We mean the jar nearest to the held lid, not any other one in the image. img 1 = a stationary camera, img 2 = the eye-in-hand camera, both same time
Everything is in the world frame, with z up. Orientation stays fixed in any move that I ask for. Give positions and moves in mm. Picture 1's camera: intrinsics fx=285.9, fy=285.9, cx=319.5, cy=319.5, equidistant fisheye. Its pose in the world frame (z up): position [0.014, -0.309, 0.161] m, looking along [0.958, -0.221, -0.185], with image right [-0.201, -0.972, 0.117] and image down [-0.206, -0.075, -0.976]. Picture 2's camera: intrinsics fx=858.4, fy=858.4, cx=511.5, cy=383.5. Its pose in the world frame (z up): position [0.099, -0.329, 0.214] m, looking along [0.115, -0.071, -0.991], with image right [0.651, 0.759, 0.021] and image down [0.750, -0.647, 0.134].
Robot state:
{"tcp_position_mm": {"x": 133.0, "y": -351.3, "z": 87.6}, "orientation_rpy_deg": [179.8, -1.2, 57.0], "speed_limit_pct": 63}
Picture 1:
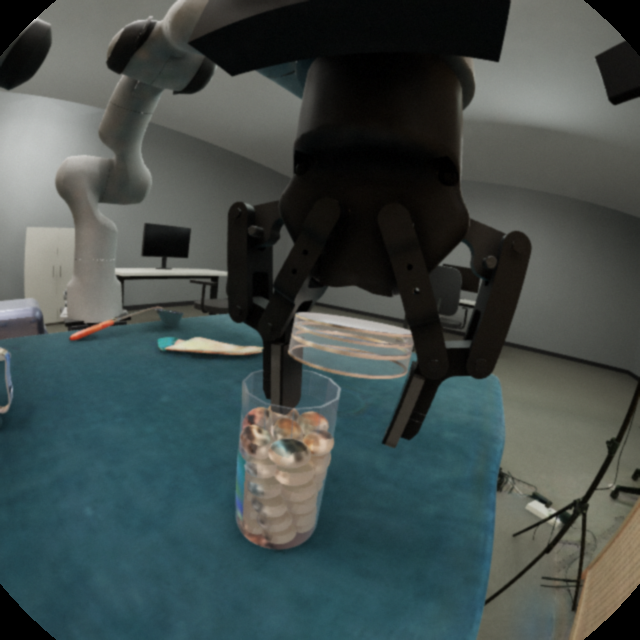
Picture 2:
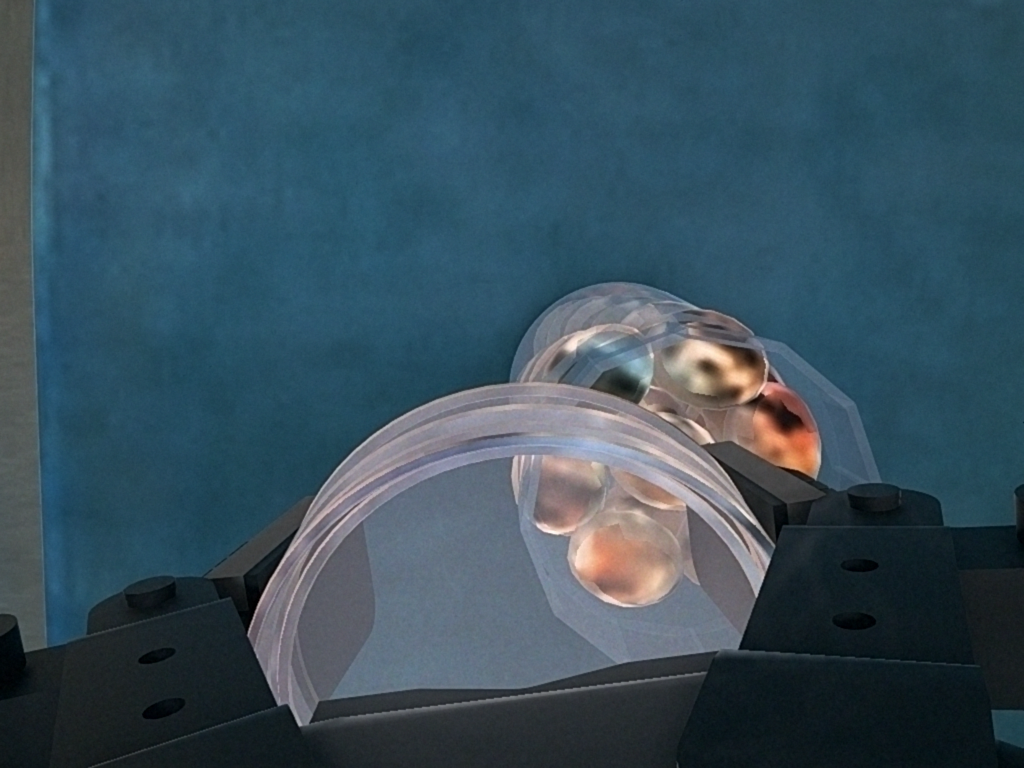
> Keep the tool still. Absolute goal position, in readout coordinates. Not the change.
{"x": 133.0, "y": -351.3, "z": 87.6}

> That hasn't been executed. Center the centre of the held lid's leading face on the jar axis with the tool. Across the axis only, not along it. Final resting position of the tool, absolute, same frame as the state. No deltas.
{"x": 143.3, "y": -328.4, "z": 87.6}
